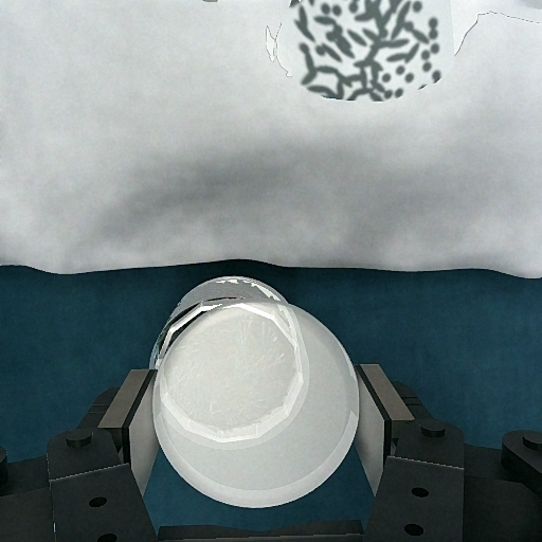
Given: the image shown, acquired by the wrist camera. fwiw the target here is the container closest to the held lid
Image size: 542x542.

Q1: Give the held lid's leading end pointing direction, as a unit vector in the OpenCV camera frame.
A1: [-0.03, -0.01, 1.00]
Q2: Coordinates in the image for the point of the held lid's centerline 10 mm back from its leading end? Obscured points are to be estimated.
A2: (256, 403)
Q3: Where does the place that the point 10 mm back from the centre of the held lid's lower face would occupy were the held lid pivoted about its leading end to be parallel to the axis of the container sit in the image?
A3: (256, 409)
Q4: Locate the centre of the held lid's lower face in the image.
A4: (256, 394)
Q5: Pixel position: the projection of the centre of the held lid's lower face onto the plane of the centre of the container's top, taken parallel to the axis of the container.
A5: (256, 365)
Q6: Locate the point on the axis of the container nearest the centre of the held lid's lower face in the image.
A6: (226, 404)
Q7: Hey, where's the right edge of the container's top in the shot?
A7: (303, 378)
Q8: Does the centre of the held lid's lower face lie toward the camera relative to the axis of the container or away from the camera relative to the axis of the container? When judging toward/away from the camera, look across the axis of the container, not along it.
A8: Toward
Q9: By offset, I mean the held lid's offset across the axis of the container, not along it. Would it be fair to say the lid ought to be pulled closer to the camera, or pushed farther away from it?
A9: pushed
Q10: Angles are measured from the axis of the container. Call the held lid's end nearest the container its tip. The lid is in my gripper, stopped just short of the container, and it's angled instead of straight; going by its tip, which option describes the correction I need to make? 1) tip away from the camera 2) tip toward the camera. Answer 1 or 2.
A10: 2
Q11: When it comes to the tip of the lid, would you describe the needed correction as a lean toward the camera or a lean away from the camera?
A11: Toward
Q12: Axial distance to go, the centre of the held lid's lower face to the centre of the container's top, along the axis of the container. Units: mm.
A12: 23 mm
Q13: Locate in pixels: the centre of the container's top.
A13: (229, 374)
